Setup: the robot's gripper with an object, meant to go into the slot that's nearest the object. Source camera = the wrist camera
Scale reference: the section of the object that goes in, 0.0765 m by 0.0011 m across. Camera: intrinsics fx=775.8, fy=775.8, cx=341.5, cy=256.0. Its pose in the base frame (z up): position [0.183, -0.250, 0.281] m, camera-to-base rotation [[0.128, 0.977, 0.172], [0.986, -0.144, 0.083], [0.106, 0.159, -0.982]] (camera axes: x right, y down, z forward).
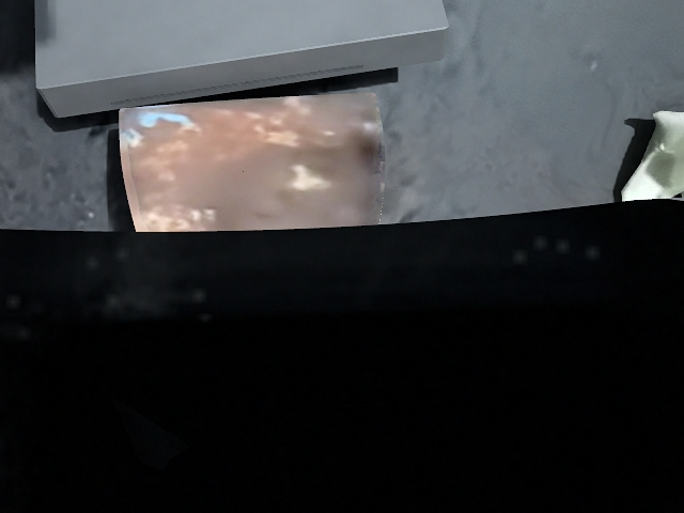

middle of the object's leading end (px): (249, 99)
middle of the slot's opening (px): (238, 84)
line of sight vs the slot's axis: 54°
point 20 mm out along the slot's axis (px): (246, 140)
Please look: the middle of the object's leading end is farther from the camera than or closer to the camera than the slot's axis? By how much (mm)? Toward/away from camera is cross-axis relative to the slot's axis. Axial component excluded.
closer, 0.7 mm
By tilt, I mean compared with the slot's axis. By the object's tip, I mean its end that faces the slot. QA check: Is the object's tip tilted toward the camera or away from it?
The tip is tilted 14° away from the camera.
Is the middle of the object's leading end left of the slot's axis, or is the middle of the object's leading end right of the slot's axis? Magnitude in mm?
right, 2.7 mm
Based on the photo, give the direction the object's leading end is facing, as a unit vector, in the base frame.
[-0.68, 0.06, -0.73]
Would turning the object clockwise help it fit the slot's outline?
No.
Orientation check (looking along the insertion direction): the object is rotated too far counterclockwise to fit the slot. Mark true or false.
False
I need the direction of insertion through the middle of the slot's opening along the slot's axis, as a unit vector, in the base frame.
[-0.84, 0.00, -0.54]
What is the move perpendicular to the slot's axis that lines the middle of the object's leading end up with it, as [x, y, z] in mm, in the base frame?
[0.4, -2.8, -0.6]
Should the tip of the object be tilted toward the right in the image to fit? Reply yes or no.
no
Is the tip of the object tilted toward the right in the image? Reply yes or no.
yes
